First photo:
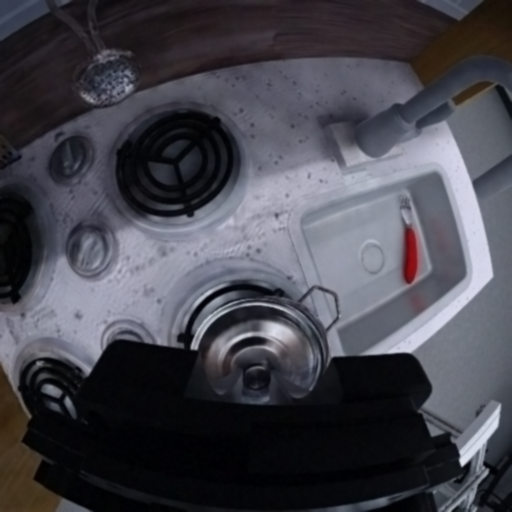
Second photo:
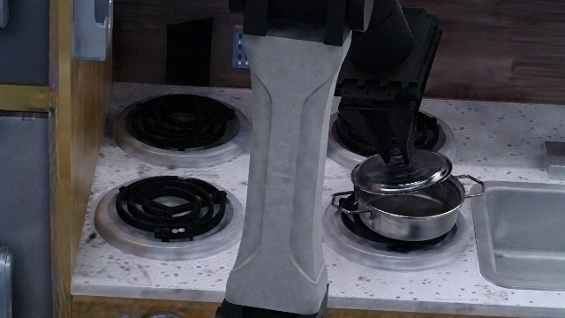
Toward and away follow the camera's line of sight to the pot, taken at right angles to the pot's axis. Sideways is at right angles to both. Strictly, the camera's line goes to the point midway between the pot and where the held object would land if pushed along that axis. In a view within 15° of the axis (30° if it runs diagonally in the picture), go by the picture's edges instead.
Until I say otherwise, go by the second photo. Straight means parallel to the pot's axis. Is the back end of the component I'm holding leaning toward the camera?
No.
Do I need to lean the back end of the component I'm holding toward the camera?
Yes.
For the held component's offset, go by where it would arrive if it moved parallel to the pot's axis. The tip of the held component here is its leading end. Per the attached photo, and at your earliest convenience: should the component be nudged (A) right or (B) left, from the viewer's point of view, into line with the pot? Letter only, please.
A
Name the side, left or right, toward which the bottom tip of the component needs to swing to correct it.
left
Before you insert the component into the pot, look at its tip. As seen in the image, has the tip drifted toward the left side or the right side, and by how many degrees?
The right side, 11.3 degrees
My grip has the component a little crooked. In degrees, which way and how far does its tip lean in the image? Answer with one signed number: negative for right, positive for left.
-11.3°
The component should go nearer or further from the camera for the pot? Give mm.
Nearer, 7.9 mm.
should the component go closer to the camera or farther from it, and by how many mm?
closer to the camera, 7.9 mm
